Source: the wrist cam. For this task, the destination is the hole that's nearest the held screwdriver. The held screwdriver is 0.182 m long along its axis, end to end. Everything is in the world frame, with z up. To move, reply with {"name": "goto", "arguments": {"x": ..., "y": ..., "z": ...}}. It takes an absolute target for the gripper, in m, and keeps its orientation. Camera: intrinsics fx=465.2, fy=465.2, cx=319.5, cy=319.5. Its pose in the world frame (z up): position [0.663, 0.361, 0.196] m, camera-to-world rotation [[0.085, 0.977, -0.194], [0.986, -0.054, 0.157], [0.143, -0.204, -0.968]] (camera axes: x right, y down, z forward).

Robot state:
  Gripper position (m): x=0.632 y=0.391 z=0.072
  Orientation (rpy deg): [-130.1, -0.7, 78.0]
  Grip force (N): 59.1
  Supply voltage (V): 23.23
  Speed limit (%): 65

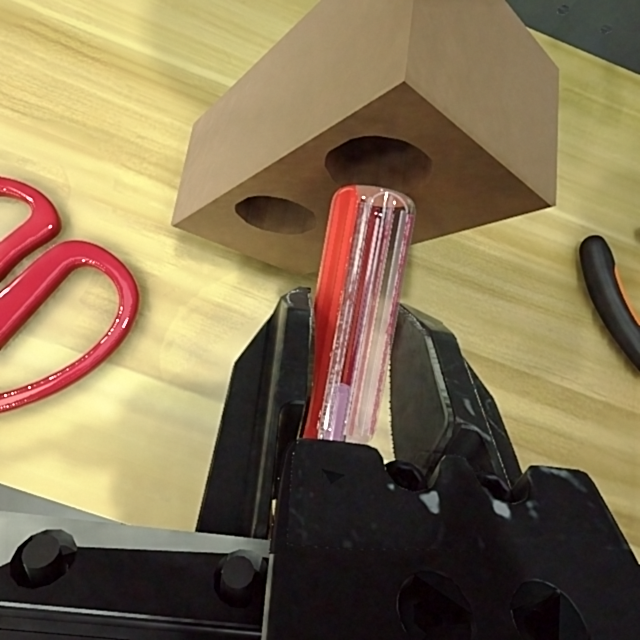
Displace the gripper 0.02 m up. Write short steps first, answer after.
Now at x=0.632 y=0.391 z=0.072
Move by x=0.000 y=0.000 z=0.020
x: 0.632 + 0.000 = 0.632
y: 0.391 + 0.000 = 0.391
z: 0.072 + 0.020 = 0.092
Answer: {"name": "goto", "arguments": {"x": 0.632, "y": 0.391, "z": 0.092}}
